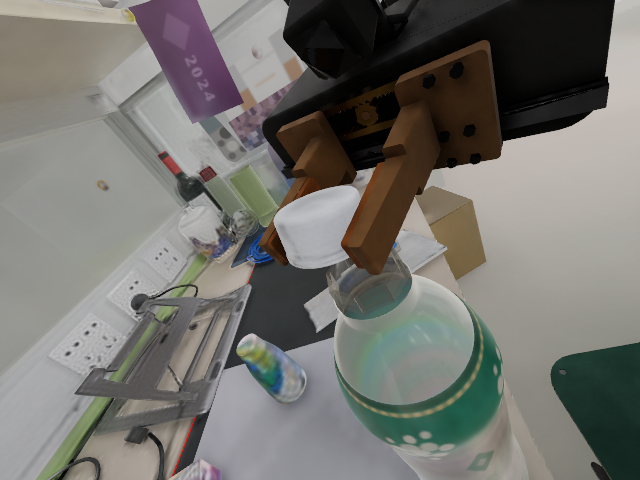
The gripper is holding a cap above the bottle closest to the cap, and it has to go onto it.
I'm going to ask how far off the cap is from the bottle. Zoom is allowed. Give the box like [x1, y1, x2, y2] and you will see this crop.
[250, 170, 430, 350]
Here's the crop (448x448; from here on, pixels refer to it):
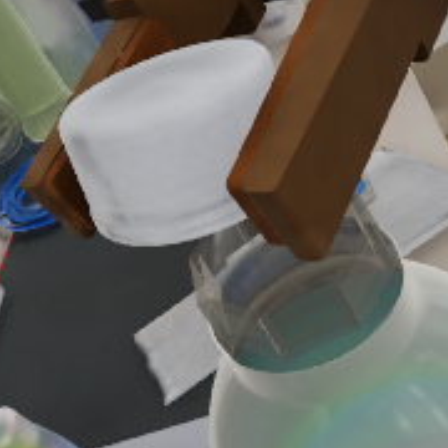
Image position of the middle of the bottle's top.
x=276, y=241
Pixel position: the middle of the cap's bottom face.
x=197, y=184
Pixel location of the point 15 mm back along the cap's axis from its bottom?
x=161, y=86
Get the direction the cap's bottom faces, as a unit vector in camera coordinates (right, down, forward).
[0.33, 0.86, 0.39]
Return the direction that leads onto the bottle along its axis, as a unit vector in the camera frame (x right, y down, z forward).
[0.47, 0.74, 0.48]
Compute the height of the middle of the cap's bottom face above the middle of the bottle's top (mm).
4.8 mm
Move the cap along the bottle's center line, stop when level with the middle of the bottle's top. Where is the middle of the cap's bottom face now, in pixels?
x=212, y=209
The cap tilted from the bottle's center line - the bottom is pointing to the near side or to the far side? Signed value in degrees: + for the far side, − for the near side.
-6
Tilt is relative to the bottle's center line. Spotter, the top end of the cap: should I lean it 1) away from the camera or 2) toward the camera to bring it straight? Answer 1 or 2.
2
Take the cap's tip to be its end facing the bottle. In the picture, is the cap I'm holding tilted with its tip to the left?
Yes
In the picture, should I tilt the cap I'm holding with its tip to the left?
No
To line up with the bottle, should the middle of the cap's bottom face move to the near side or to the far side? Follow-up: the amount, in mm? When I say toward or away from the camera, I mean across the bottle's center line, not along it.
Near side, 13.6 mm
